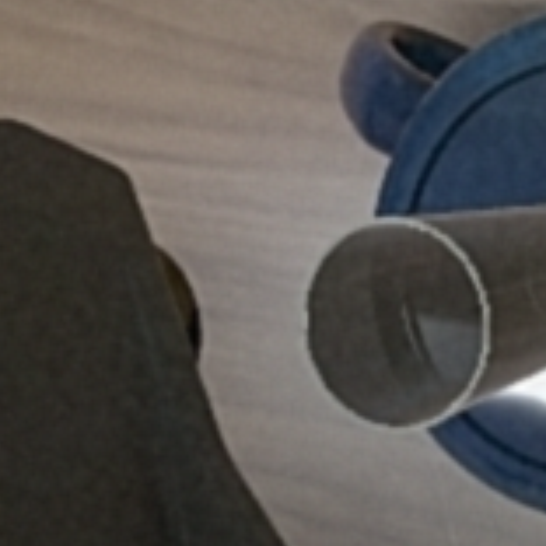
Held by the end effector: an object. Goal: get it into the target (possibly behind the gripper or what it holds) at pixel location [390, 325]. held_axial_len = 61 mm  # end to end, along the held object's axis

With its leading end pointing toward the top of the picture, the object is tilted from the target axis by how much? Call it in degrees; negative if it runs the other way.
0.3

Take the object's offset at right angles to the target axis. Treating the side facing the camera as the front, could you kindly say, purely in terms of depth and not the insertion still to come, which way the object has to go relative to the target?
Toward the front

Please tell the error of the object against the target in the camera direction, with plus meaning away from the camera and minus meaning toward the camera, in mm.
+15 mm

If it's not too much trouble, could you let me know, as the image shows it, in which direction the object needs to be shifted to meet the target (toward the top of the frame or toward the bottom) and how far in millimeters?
Toward the bottom of the frame, 4 mm

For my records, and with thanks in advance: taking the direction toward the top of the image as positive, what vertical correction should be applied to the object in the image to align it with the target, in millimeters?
-4 mm
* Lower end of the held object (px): (128, 328)
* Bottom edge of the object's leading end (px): (146, 421)
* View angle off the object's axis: 40.5 degrees

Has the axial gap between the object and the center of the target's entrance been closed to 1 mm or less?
No
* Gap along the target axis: 17 mm
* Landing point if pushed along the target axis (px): (245, 307)
